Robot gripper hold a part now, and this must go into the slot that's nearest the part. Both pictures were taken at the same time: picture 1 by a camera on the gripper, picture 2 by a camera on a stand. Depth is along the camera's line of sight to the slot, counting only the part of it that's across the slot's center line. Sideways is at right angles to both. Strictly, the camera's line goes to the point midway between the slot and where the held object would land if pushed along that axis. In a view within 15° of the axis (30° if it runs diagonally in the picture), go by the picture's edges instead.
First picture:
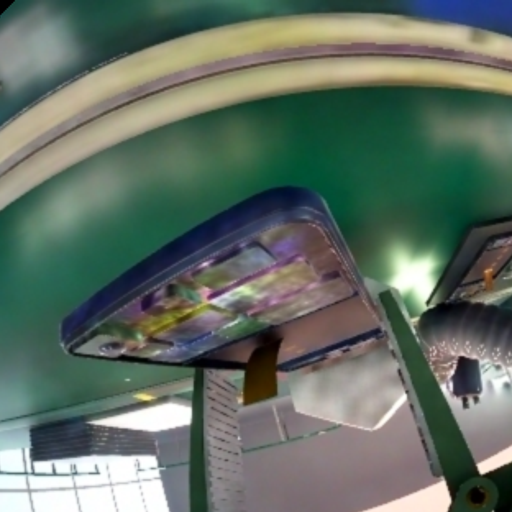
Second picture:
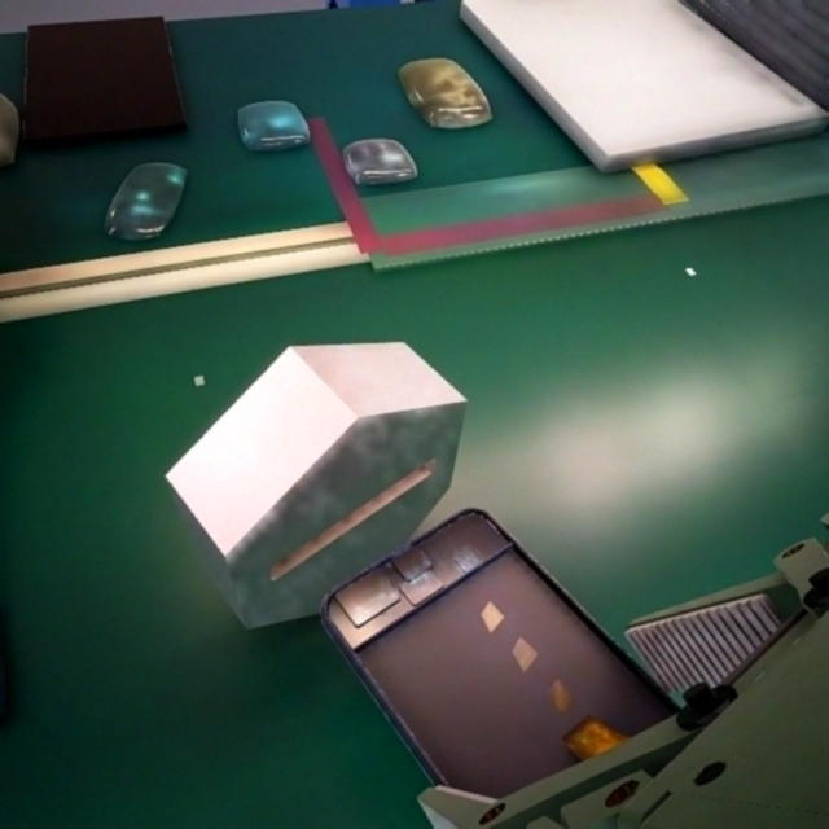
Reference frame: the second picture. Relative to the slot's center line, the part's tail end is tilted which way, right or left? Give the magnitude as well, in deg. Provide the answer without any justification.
Left, 2°

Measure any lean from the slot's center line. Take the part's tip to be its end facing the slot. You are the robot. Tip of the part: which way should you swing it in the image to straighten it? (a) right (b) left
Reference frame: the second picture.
b

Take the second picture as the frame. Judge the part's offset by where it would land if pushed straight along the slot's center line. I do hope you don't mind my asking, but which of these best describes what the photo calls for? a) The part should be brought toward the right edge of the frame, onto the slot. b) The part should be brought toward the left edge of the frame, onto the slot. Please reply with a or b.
b

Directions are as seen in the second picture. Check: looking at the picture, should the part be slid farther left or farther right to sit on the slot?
Farther left

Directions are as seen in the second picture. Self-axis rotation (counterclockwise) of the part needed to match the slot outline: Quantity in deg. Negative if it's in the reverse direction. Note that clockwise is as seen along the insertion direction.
0

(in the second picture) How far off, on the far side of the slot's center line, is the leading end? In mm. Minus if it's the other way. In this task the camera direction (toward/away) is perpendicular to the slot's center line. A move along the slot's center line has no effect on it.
-1.3

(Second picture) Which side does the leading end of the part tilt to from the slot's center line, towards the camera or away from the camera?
Away

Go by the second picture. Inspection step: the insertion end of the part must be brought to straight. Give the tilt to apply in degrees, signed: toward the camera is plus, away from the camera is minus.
8°
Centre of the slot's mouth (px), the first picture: [346, 351]
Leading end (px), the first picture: [335, 350]
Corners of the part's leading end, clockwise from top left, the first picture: [290, 361], [378, 328], [382, 339], [293, 371]
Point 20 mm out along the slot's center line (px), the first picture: [337, 347]
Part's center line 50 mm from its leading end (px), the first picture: [314, 344]
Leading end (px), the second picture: [398, 551]
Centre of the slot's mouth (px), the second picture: [358, 516]
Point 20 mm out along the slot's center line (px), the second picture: [390, 553]
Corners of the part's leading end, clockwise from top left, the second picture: [320, 593], [468, 502], [467, 513], [322, 604]
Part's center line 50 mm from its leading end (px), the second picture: [485, 655]
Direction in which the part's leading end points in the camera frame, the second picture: [-0.59, -0.58, 0.56]
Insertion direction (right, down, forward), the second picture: [-0.64, -0.63, 0.44]
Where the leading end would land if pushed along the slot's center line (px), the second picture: [362, 510]
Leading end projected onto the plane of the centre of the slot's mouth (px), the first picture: [344, 355]

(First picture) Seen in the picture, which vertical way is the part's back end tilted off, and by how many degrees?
Down, 2°

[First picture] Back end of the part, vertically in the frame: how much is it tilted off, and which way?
2°, down
